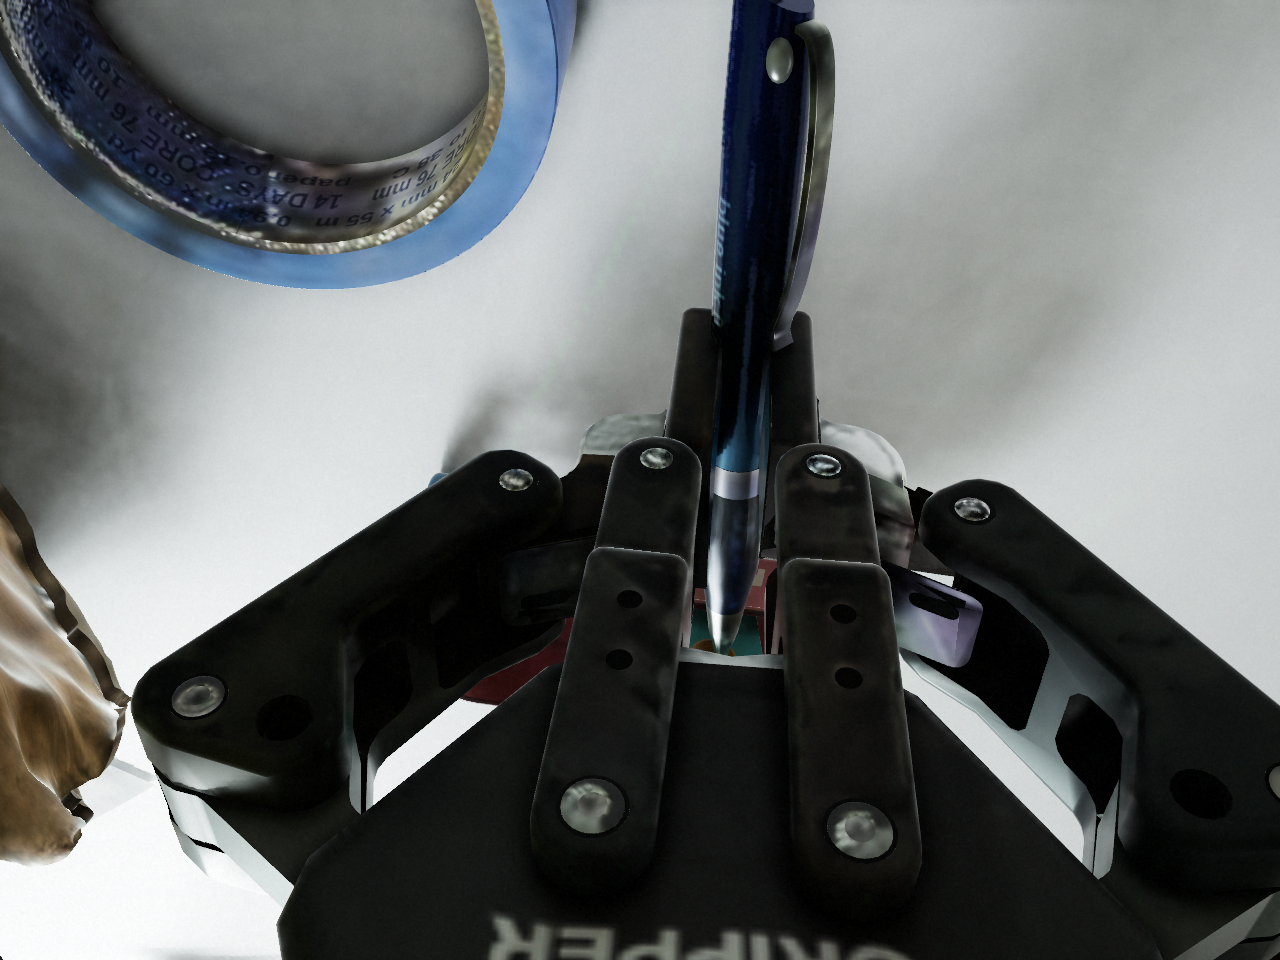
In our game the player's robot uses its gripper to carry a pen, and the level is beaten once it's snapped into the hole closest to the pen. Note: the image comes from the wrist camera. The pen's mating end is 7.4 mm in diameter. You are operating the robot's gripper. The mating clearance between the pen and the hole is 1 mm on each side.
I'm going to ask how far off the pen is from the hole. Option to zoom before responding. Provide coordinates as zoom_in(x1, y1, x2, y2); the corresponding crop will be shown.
zoom_in(610, 550, 860, 800)
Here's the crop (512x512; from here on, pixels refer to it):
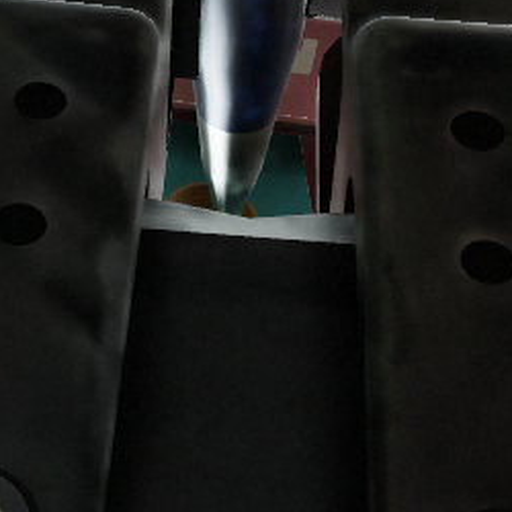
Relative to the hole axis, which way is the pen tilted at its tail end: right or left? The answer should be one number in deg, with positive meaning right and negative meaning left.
-10
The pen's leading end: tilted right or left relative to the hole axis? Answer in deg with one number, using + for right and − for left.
10
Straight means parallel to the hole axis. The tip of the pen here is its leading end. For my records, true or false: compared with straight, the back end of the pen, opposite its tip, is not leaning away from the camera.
False
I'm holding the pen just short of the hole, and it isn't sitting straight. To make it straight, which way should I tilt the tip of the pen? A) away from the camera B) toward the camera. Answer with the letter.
A
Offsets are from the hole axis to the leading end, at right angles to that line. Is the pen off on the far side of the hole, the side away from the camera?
No
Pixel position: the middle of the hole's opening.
(210, 225)
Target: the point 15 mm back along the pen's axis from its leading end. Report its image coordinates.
(237, 103)
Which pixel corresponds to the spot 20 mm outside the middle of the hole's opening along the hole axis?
(249, 110)
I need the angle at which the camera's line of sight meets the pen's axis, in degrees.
41
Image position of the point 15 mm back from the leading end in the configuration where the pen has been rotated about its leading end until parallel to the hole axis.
(259, 122)
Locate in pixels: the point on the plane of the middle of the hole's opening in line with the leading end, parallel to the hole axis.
(207, 270)
